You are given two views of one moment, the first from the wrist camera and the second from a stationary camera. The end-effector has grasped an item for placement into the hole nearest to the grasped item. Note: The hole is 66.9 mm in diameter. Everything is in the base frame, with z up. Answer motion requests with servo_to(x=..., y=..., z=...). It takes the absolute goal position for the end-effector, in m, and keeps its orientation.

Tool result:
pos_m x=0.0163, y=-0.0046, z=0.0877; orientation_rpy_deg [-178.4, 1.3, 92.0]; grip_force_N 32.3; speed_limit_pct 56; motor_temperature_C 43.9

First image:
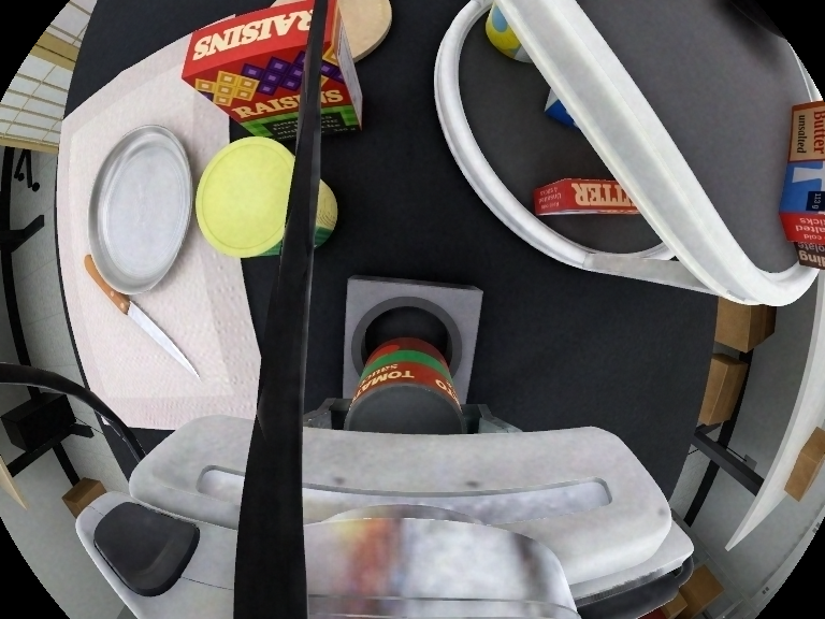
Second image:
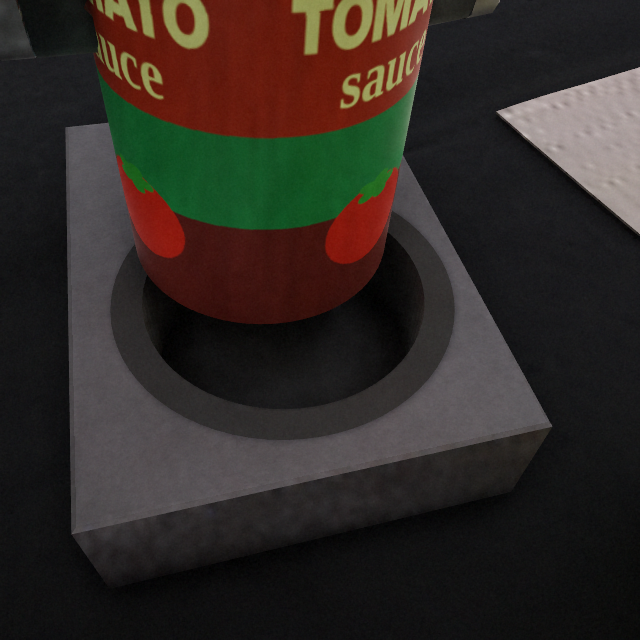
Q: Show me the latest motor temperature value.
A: 43.9 C
